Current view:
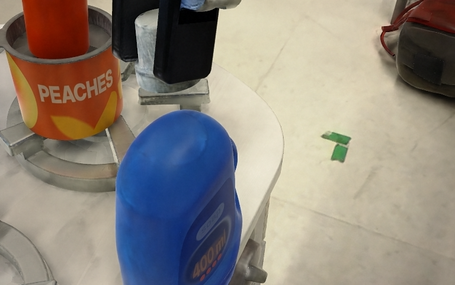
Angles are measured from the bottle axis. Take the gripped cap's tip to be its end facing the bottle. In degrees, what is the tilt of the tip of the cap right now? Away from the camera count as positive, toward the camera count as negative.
-11°

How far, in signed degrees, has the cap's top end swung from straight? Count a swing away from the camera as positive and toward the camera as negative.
+11°

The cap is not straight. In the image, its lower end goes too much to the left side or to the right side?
right

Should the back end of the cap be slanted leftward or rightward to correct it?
It should be slanted rightward.

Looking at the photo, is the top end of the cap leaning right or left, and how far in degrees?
Left, 4°

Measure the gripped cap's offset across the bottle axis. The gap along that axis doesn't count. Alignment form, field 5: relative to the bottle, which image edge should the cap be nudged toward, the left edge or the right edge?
Right edge

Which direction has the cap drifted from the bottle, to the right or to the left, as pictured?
It has drifted to the left.

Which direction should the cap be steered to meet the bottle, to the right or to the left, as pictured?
It should be steered to the right.

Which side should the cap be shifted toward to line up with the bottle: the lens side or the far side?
the lens side

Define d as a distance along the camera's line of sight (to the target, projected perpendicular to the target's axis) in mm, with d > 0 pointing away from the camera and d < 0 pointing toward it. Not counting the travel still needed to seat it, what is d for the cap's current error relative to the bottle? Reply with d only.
7.3
